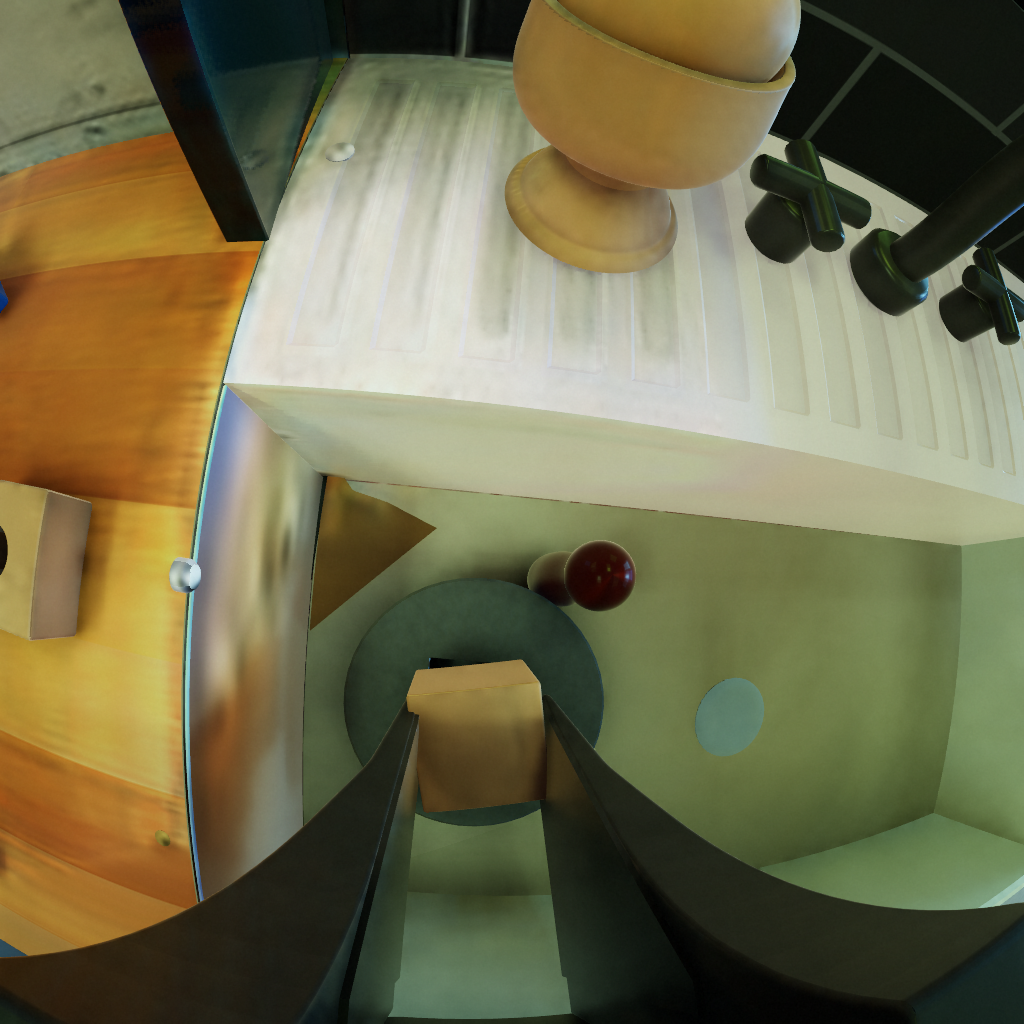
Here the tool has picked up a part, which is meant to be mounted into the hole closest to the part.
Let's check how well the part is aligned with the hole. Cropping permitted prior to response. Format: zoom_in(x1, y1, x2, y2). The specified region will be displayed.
zoom_in(330, 570, 540, 780)
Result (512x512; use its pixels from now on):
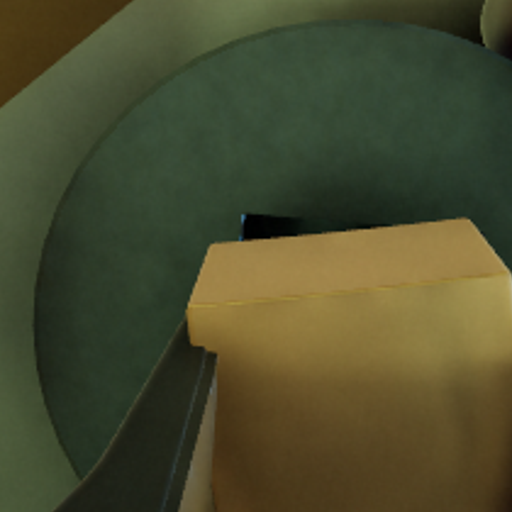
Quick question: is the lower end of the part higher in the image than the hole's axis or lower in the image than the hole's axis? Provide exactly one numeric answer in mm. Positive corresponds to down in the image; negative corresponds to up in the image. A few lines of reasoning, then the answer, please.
Leading end at [353, 354], hole at [354, 340]
Gap along the axis ≈ 13.4 mm
Pushed straight in, it lands at [347, 328]
Its miss has a component of 12.1 px up in the image
Scale that way ≈ 7.69 px/mm
Offset = 12.1 / 7.69 = 1.6 mm
Answer: -1.6
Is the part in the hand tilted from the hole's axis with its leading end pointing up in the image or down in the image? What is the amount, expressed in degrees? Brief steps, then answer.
Leading end at [353, 354]
20 mm back along its center line: [362, 409]
If it were straight, that would be at [365, 402]
The difference has a component of 6.7 px down in the image
At about 9.49 px/mm, that's 6.7 / 9.49 = 0.7 mm
Its rear end leans asin(0.7 / 20) = 2° that way, so its leading end points up in the image
Answer: Up, 2 degrees
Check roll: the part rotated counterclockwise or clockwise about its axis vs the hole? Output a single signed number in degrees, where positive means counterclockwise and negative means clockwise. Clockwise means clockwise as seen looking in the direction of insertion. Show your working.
Across its leading end, its midline runs from [223, 366] to [483, 338]
Matched to the hole, that would run from [223, 342] to [483, 362]
So it's rolled about 11° counterclockwise
Answer: 11
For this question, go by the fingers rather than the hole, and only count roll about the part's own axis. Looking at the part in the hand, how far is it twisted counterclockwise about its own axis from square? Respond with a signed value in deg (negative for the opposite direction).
9
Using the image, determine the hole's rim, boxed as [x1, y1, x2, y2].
[224, 212, 486, 457]
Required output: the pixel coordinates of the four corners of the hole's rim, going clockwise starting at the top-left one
[241, 212], [486, 232], [465, 457], [224, 442]
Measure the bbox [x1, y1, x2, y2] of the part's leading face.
[208, 216, 494, 482]
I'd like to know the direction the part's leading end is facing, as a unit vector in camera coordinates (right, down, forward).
[-0.11, 0.11, 0.99]
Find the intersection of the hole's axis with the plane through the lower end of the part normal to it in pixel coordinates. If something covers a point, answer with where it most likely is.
[361, 367]
